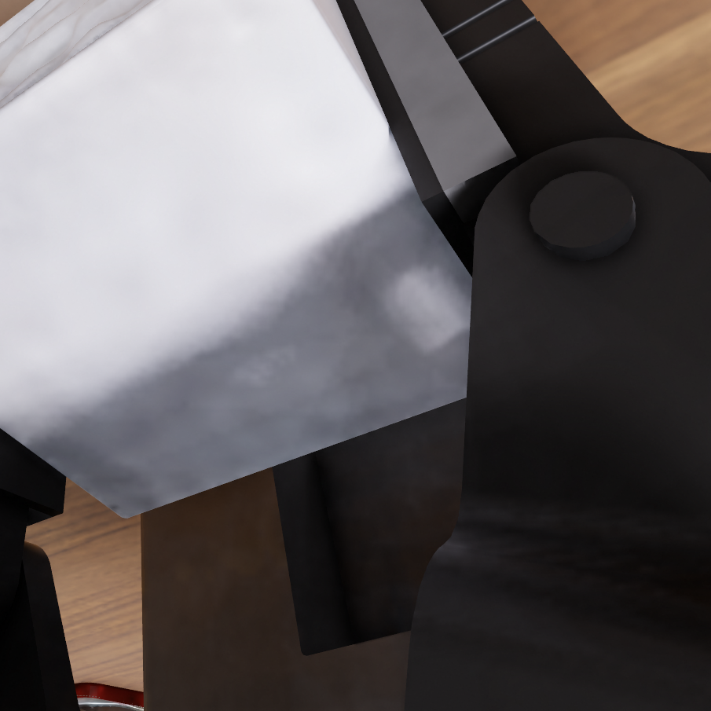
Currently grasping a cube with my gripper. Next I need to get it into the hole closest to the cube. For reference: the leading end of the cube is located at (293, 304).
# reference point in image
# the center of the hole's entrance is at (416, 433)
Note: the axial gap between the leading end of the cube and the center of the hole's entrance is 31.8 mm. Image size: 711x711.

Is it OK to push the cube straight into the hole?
Not yet. Swing the cube's tail end 12° down in the image, pivoting on its leading end. Move the cube 4 mm right and 10 mm down in the image. Then guide it straight in.

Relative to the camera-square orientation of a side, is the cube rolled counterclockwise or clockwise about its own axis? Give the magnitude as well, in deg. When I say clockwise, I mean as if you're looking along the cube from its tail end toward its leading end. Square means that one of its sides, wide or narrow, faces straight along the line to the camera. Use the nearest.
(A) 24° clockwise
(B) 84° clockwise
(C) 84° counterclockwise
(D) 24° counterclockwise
A
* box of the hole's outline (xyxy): [255, 240, 692, 657]
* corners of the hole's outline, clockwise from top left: (255, 359), (516, 240), (692, 561), (302, 657)
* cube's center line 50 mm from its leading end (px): (60, 32)
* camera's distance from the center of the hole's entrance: 12.0 cm
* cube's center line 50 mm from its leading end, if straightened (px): (37, 85)
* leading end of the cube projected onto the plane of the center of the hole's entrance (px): (385, 384)
